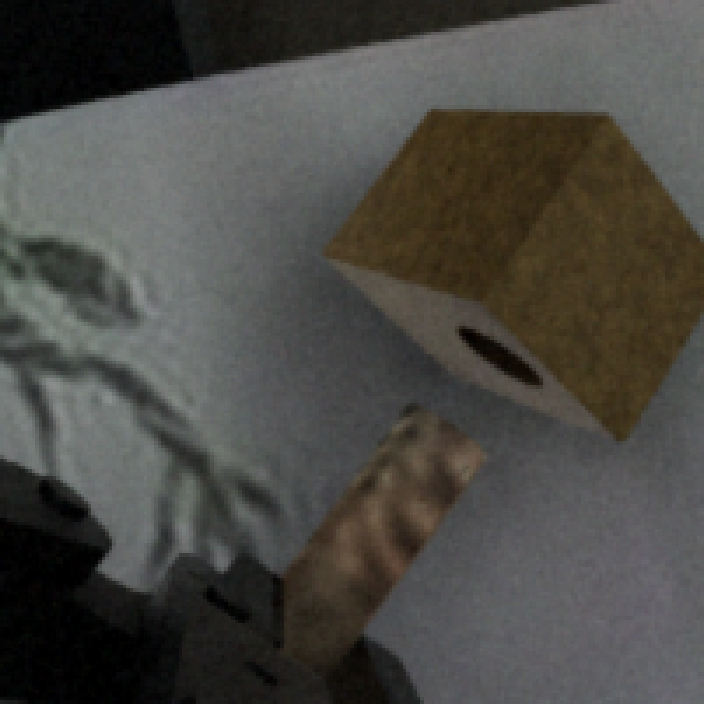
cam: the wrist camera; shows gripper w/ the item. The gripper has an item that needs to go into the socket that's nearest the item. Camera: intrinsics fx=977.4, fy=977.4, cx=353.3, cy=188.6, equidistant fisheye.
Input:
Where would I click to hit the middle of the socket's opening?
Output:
(499, 357)

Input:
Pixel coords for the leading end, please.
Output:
(449, 428)

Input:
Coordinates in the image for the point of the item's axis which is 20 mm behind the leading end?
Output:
(365, 544)

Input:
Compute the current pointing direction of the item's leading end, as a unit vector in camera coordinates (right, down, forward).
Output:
[0.59, -0.77, 0.27]

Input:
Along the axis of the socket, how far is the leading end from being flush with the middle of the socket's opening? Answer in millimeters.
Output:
13.2 mm

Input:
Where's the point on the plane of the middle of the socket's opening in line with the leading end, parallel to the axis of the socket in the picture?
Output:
(501, 353)

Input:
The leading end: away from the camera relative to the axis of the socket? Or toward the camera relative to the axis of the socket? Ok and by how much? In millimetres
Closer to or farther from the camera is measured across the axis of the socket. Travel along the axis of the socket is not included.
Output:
Unclear from this view: probably between 9.0 mm toward and 2.0 mm away. I'd look again from closer, or from another side.

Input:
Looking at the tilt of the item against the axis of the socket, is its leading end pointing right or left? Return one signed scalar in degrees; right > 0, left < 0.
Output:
0
